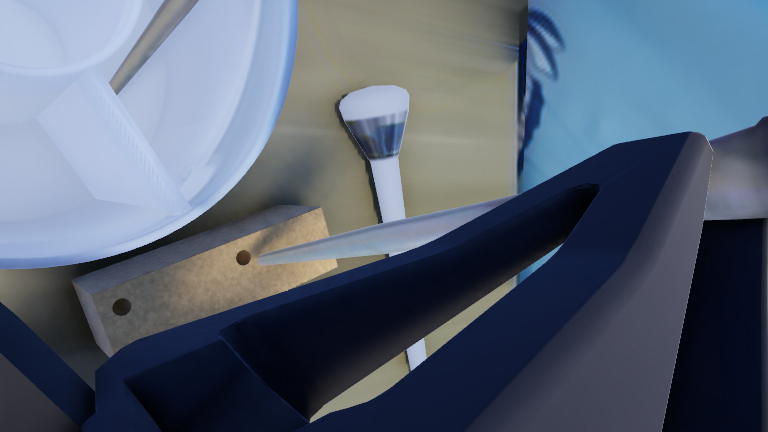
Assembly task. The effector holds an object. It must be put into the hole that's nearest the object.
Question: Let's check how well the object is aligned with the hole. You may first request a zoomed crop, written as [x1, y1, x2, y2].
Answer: [200, 210, 300, 310]
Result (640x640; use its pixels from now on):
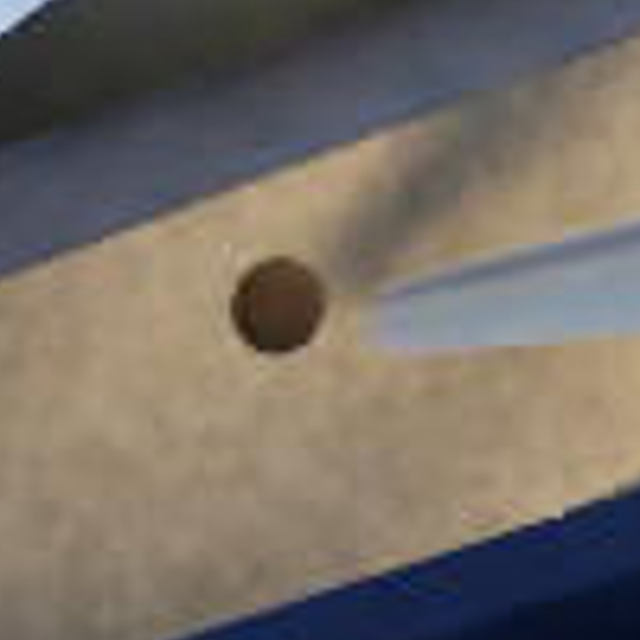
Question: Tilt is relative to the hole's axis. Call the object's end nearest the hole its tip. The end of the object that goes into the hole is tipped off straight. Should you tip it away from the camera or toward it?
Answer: toward
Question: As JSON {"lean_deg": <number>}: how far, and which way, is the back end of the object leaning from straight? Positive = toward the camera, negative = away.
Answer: {"lean_deg": 4}
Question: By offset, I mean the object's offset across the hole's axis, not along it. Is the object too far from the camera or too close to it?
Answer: Too close to the camera, by 3 mm.
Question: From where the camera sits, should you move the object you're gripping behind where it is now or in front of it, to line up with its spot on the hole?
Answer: Behind
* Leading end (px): (387, 321)
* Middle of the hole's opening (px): (278, 306)
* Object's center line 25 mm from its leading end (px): (597, 284)
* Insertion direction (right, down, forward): [-0.61, -0.03, 0.80]
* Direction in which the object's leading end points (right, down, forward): [-0.58, 0.13, 0.80]
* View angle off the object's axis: 24°
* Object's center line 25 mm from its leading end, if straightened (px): (610, 371)
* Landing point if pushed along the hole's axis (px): (240, 288)
